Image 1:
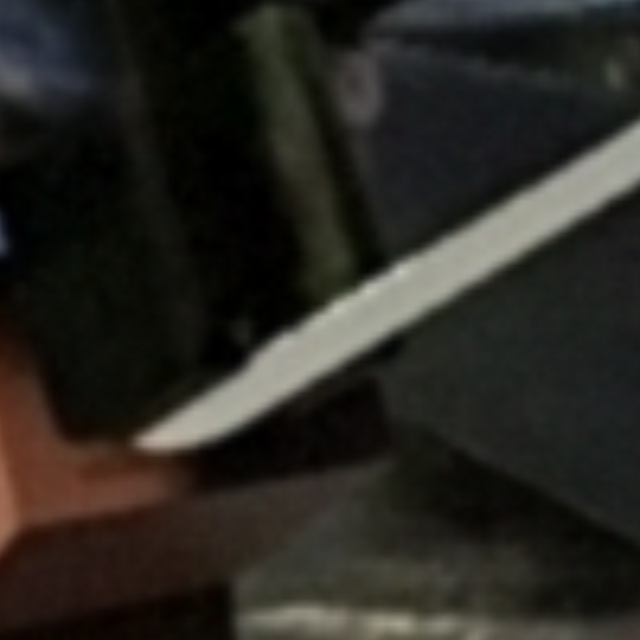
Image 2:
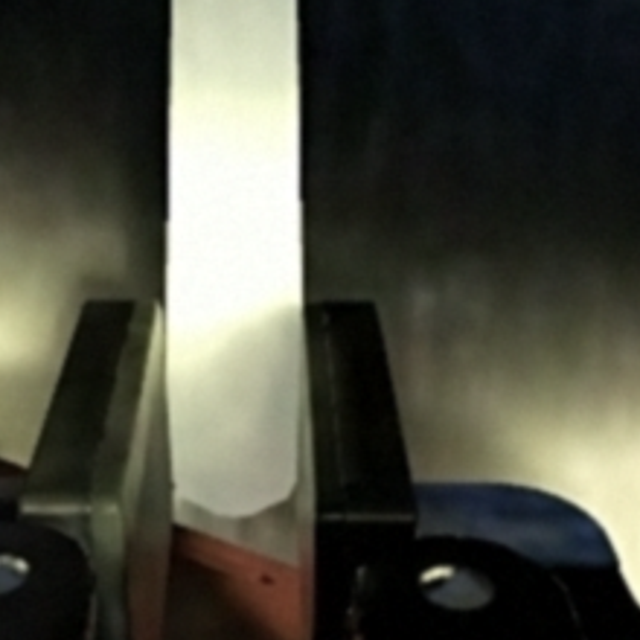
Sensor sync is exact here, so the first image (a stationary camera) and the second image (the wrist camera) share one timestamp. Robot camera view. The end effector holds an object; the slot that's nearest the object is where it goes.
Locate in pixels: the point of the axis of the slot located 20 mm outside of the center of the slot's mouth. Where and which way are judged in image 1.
[209, 396]
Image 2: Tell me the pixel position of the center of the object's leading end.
[236, 512]
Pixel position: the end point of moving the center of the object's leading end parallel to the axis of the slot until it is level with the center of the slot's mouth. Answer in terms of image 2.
[213, 562]
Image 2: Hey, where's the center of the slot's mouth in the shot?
[209, 559]
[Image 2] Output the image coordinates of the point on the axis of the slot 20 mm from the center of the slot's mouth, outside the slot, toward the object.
[291, 382]
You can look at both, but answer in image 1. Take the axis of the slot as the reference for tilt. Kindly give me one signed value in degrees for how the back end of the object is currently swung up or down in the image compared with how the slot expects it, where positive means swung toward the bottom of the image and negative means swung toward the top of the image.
-11°
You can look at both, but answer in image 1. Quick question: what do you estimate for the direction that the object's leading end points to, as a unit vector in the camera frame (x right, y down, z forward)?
[-0.80, 0.40, 0.45]
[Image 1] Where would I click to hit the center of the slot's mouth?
[143, 461]
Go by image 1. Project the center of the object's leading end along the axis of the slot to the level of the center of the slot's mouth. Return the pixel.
[138, 460]
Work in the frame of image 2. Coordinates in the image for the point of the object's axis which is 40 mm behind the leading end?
[225, 100]
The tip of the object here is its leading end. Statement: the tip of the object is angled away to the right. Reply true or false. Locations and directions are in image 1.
false
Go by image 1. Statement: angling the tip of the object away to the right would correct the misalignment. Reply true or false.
true
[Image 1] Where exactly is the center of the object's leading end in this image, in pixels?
[156, 442]
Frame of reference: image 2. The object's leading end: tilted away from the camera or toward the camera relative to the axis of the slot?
away
